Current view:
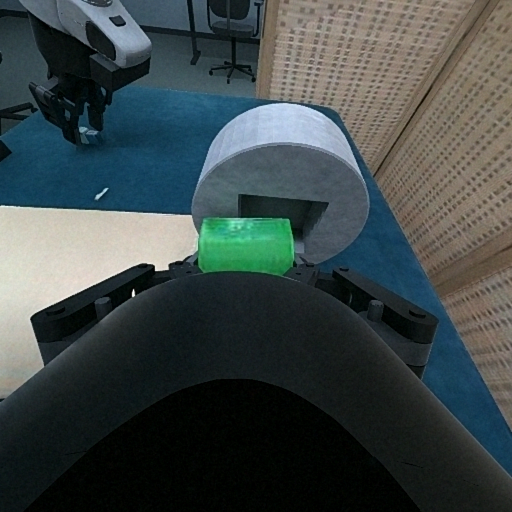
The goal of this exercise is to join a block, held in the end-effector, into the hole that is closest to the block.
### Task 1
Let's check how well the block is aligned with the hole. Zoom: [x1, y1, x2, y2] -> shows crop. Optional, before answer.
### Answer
[120, 80, 380, 340]
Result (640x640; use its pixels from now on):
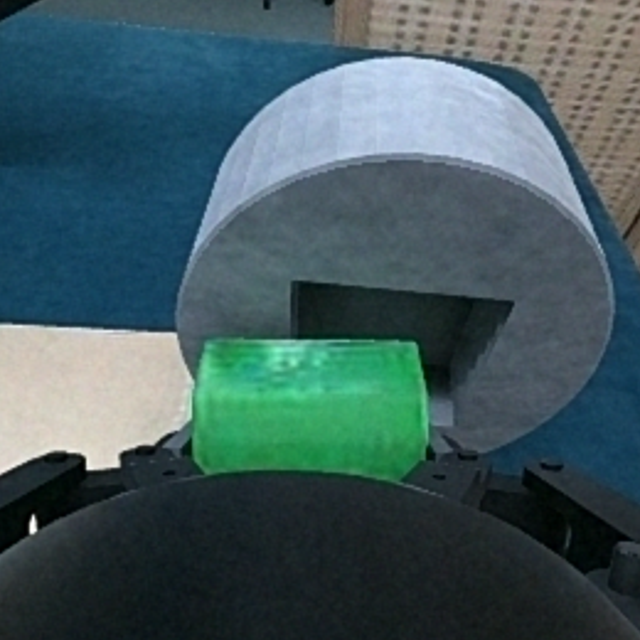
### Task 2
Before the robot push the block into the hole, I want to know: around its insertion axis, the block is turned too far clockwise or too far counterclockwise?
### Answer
Too far counterclockwise
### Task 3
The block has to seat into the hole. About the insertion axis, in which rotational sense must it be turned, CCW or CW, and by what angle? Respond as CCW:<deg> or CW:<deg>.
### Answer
CW:3
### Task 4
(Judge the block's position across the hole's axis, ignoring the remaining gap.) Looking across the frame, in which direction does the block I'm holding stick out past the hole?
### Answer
To the left.
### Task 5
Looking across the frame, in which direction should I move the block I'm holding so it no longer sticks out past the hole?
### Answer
To the right.
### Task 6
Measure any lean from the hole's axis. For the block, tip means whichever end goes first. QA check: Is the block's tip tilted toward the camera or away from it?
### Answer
The tip is tilted 9° away from the camera.
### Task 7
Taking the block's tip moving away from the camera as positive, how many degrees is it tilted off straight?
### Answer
9°
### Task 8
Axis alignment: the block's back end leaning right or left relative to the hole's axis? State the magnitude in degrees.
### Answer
Right, 4°
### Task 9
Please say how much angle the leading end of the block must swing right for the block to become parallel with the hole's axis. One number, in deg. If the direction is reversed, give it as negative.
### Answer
4
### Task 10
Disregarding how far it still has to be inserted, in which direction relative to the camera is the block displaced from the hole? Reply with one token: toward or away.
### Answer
away
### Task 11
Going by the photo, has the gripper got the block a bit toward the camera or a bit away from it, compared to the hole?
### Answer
A bit away from the camera, 13.6 mm.
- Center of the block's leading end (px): [312, 412]
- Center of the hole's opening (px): [386, 365]
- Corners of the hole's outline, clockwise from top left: [290, 279], [515, 301], [455, 427], [289, 413]
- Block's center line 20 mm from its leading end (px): [311, 456]
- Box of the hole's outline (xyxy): [289, 279, 515, 427]
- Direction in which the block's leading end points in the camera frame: [-0.02, -0.72, 0.70]
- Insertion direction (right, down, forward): [0.05, -0.82, 0.57]
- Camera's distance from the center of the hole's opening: 17.0 cm
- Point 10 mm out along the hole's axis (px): [386, 388]
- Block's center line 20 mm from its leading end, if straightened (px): [307, 462]
